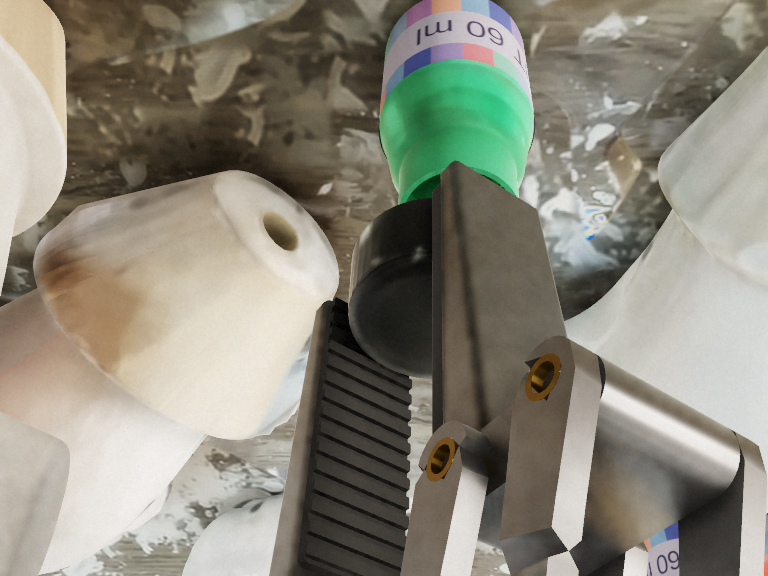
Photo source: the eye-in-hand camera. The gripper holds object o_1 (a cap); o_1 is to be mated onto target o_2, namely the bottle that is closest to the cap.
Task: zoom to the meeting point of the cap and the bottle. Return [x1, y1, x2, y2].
[290, 70, 600, 380]
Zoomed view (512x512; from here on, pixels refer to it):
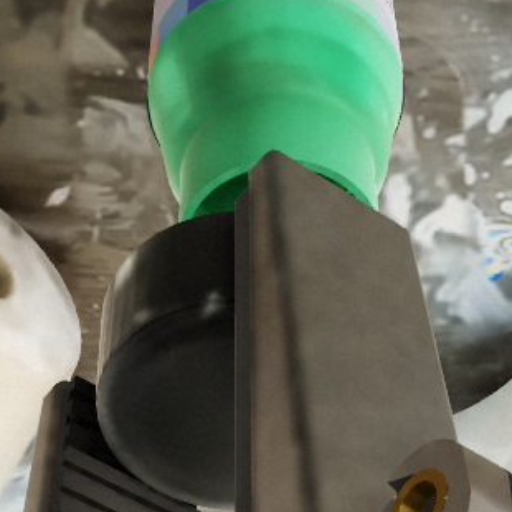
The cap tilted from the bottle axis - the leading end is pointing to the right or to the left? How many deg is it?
0.4° left
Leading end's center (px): (241, 322)
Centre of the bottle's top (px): (279, 244)
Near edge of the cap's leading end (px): (238, 208)
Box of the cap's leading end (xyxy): [102, 209, 381, 422]
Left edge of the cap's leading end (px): (102, 325)
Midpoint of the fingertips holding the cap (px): (217, 327)
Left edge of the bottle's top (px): (176, 246)
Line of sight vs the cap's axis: 39.9°
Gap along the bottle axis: 0.019 m
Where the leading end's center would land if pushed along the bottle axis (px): (241, 232)
